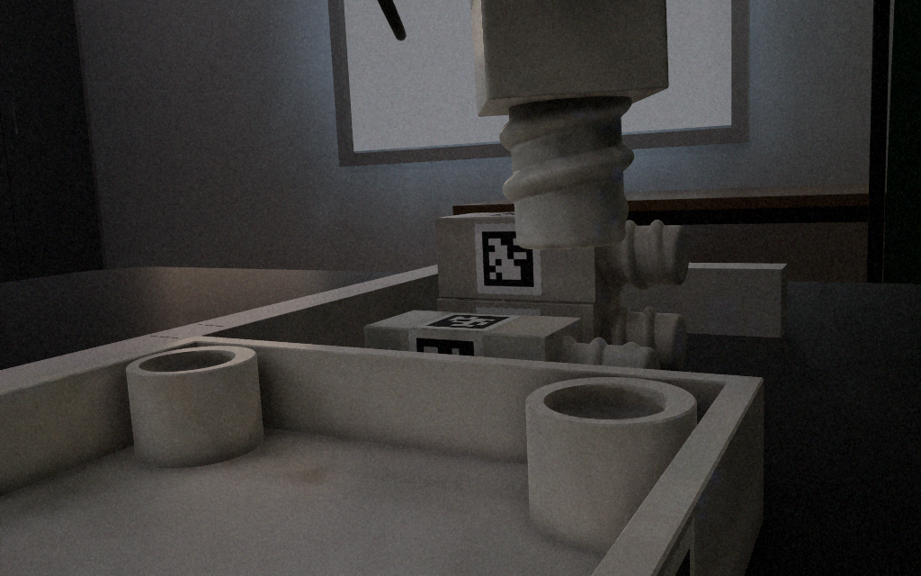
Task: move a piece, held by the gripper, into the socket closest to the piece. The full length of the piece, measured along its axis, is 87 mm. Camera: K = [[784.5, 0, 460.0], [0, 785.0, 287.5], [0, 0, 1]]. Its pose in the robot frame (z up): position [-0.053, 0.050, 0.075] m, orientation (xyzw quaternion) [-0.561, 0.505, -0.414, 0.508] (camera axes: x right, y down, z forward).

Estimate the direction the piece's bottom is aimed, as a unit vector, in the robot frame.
[-0.01, -0.02, -1.00]
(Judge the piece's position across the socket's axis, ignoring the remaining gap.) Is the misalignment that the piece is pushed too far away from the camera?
No
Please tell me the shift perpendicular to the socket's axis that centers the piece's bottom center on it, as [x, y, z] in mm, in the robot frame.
[1.6, -5.7, 0.0]
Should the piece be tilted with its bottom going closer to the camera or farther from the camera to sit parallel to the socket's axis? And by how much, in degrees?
1° farther
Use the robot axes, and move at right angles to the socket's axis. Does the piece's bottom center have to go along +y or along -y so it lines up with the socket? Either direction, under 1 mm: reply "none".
-y
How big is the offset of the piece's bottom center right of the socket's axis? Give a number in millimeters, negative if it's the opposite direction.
-5.7
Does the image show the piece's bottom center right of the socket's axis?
no
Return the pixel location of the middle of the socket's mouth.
(605, 399)
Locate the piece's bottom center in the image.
(570, 245)
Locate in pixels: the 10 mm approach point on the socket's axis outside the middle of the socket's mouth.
(604, 348)
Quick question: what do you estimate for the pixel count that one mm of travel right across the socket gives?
5.3
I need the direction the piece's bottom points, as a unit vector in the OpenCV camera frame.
[0.07, 0.99, 0.12]
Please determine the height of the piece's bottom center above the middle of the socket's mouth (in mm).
30.1
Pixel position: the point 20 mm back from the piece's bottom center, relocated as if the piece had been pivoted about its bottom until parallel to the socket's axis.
(567, 135)
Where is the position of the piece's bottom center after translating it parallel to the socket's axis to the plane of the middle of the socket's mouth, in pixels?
(575, 402)
